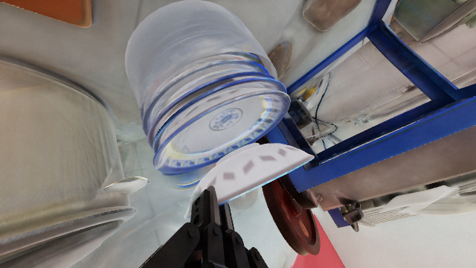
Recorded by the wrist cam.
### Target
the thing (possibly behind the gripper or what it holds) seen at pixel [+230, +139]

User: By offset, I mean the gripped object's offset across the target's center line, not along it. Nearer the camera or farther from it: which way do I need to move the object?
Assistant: Nearer the camera.
